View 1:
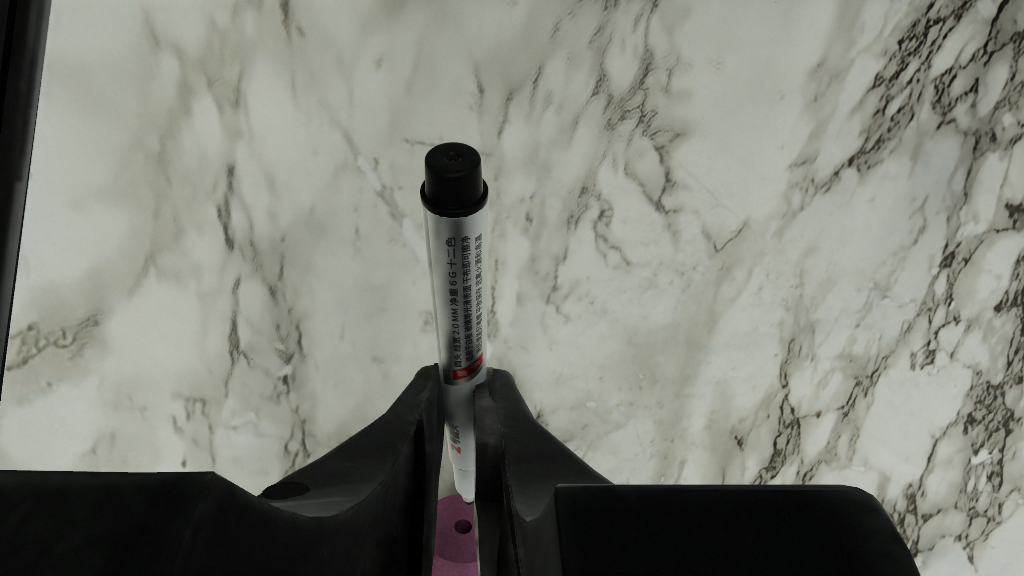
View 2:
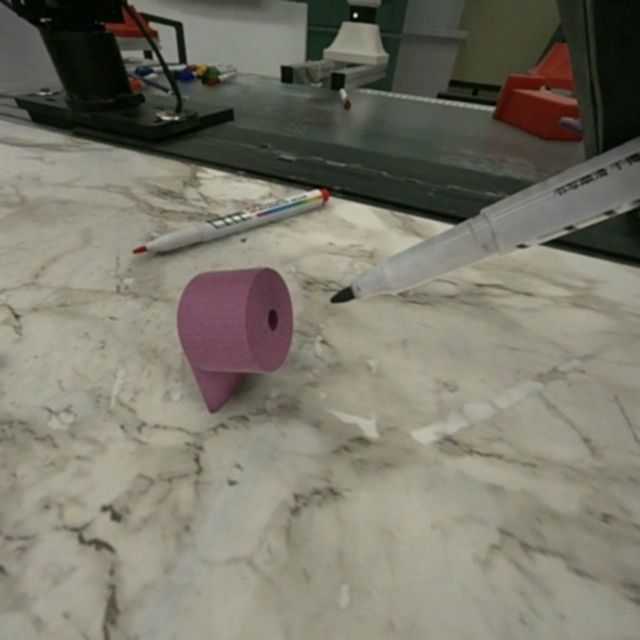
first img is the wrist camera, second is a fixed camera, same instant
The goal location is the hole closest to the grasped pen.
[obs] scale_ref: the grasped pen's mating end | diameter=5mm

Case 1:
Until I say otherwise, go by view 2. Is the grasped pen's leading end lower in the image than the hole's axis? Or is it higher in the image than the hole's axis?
Higher

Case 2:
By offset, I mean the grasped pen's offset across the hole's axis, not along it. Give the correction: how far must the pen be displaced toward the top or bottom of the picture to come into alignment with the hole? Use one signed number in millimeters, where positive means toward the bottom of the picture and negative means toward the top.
+4.5 mm

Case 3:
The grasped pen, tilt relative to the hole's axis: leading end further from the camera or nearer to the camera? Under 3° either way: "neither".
Further

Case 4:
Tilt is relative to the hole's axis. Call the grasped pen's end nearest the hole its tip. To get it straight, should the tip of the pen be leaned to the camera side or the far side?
Lean it 9° to the camera side.

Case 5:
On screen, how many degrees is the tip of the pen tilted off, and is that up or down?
19°, down

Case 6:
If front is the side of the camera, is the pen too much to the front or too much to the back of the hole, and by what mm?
Too much to the front, 4.8 mm.

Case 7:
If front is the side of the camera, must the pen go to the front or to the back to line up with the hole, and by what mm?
To the back, 4.8 mm.
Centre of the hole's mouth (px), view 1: [463, 526]
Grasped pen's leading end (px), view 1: [469, 504]
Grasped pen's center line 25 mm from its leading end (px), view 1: [467, 471]
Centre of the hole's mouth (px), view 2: [273, 320]
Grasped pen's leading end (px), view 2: [330, 301]
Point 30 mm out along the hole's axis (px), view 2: [379, 318]
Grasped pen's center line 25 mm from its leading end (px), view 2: [430, 259]
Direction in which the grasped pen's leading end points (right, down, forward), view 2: [-0.84, 0.33, 0.44]
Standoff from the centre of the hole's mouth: 18.4 mm
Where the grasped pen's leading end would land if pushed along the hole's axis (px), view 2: [264, 304]
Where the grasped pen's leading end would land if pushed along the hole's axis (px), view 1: [464, 542]

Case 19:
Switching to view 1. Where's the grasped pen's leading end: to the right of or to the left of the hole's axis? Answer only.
Right
